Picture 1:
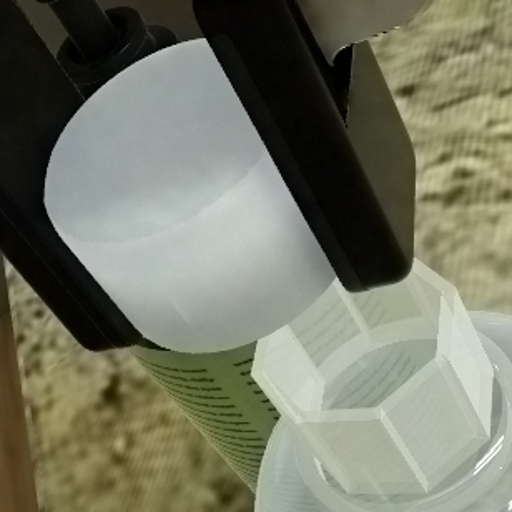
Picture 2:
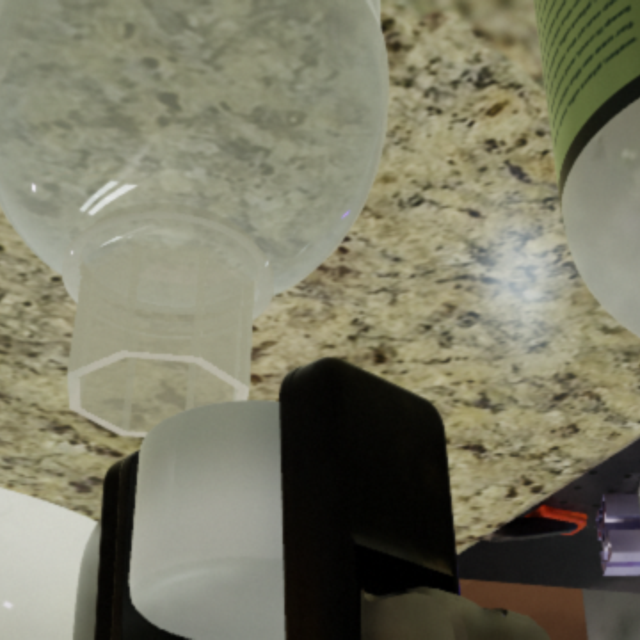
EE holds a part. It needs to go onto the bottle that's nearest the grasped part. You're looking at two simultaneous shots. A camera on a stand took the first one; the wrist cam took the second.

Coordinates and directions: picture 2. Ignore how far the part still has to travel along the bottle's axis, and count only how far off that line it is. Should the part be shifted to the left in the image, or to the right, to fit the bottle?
It should be shifted to the left.

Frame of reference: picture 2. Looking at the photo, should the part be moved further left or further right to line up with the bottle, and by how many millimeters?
Further left, 13.2 mm

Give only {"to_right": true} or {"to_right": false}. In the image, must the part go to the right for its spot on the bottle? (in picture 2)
{"to_right": false}

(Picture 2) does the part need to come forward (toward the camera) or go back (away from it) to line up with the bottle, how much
back, 2.5 mm

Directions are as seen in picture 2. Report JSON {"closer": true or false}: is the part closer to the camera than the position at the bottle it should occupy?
{"closer": true}

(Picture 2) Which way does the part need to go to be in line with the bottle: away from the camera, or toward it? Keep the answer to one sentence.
It needs to go away from the camera.
